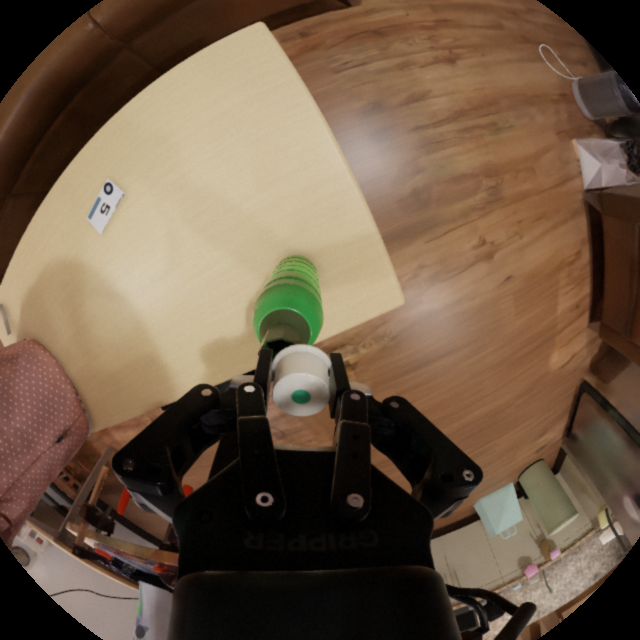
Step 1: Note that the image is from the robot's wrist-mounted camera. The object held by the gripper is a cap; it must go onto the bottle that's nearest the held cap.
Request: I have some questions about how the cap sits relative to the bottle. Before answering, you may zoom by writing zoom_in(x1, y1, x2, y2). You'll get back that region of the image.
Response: zoom_in(240, 300, 370, 430)
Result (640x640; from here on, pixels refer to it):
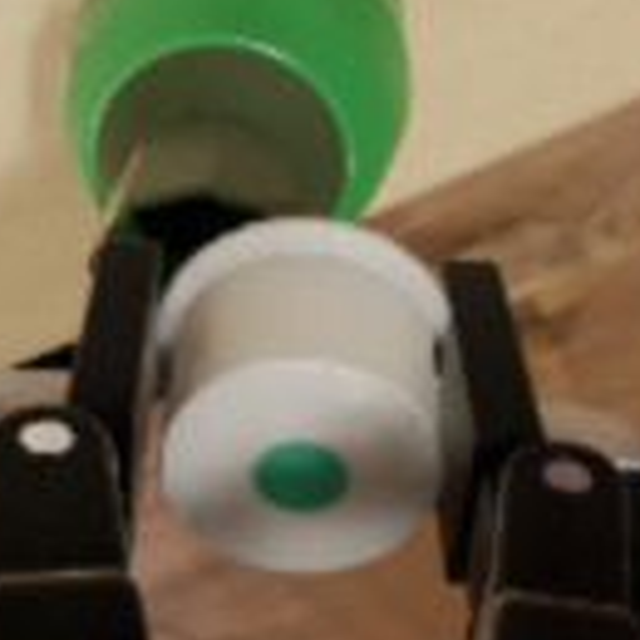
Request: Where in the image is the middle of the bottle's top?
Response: (197, 281)
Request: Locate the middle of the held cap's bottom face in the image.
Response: (305, 345)
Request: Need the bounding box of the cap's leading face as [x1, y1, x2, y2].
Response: [155, 214, 456, 458]
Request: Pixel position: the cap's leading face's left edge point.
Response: (153, 325)
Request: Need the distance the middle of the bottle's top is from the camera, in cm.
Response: 17.4 cm
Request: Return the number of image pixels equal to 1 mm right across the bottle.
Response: 7.6
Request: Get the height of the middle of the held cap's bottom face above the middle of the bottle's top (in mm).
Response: 18.1
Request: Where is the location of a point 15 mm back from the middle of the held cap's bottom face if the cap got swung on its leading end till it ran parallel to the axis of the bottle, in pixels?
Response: (301, 422)
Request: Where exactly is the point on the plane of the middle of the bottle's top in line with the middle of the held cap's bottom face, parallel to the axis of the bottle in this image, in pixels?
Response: (309, 266)
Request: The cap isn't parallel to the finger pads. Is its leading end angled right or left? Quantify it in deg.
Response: 2° right
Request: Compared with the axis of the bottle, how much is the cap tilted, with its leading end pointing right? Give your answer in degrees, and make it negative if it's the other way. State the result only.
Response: 0
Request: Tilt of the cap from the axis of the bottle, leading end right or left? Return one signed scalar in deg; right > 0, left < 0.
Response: 0
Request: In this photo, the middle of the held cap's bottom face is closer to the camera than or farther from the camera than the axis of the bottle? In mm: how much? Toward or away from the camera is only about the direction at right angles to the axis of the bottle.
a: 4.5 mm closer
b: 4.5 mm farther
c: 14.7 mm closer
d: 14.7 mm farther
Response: a
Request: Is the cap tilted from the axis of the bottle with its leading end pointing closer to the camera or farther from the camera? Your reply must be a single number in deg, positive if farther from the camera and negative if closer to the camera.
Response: -2
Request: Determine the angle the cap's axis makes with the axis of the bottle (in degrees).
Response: 2
